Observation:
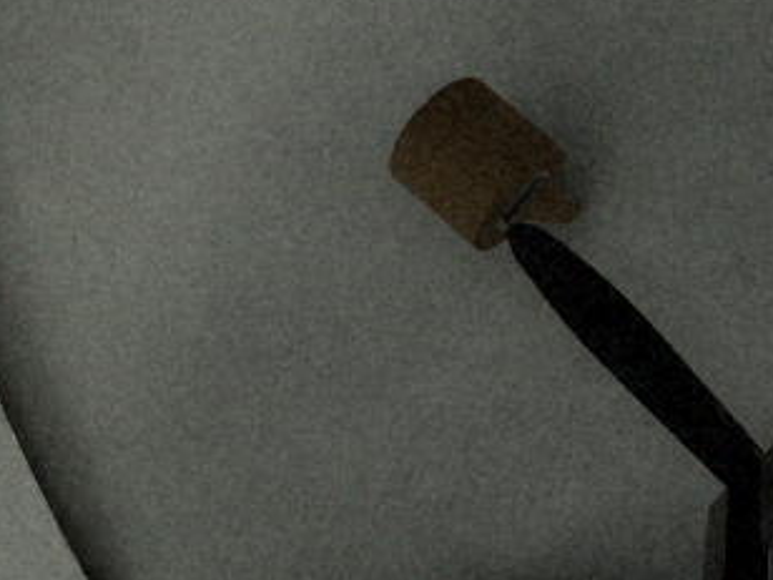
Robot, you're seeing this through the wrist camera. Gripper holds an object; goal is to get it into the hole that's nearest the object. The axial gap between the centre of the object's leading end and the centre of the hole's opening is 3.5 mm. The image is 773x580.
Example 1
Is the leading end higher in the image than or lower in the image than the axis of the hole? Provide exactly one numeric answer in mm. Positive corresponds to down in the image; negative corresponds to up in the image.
5.5
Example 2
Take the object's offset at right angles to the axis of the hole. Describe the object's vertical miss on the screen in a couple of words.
Too far down
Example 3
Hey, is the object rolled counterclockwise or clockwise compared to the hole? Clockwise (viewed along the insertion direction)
counterclockwise
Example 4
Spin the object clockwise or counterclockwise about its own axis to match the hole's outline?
clockwise
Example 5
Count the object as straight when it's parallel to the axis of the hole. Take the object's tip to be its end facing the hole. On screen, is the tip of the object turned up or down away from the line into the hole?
up
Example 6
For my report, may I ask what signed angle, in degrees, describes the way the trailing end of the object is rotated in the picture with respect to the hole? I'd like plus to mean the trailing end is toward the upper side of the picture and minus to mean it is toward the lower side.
-4°
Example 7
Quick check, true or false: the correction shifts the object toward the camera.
False
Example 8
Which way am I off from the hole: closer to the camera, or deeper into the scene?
Closer to the camera.
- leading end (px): [511, 227]
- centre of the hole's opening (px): [521, 200]
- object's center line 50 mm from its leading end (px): [684, 401]
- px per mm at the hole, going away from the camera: 1.5
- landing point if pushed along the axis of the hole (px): [498, 216]
